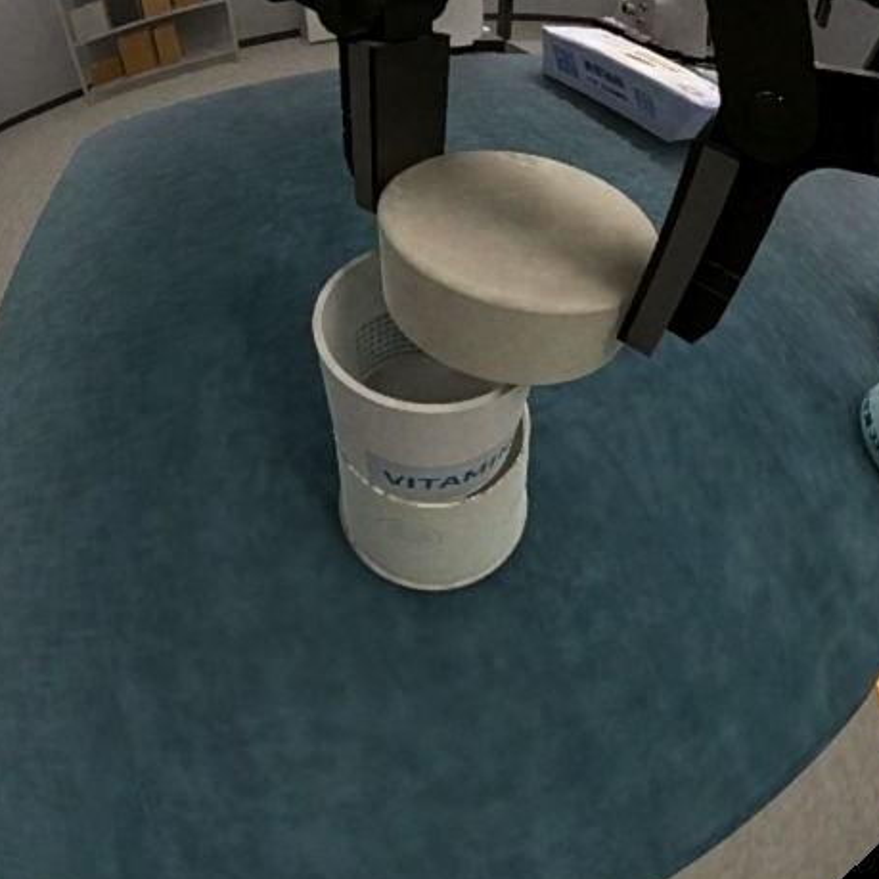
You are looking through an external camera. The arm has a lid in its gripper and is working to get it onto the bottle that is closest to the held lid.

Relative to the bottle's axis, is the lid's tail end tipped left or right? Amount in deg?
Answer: right, 0.8°
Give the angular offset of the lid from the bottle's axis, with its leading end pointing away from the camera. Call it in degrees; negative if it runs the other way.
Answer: -3.1
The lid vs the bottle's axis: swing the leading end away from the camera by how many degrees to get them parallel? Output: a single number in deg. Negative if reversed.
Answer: +3.1
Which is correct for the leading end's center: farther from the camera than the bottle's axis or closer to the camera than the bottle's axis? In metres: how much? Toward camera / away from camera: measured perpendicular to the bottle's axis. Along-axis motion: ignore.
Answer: farther, 0.0075 m
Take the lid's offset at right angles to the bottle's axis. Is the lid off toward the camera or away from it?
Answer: away
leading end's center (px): (509, 286)
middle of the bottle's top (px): (430, 311)
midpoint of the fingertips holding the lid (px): (517, 237)
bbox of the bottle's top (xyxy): [312, 240, 546, 412]
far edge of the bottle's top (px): (444, 240)
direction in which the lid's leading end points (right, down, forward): [0.01, 0.67, 0.74]
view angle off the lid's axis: 51.5°
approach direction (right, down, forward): [0.04, 0.63, 0.77]
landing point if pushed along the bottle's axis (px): (507, 296)
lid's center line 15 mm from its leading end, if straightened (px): (520, 229)
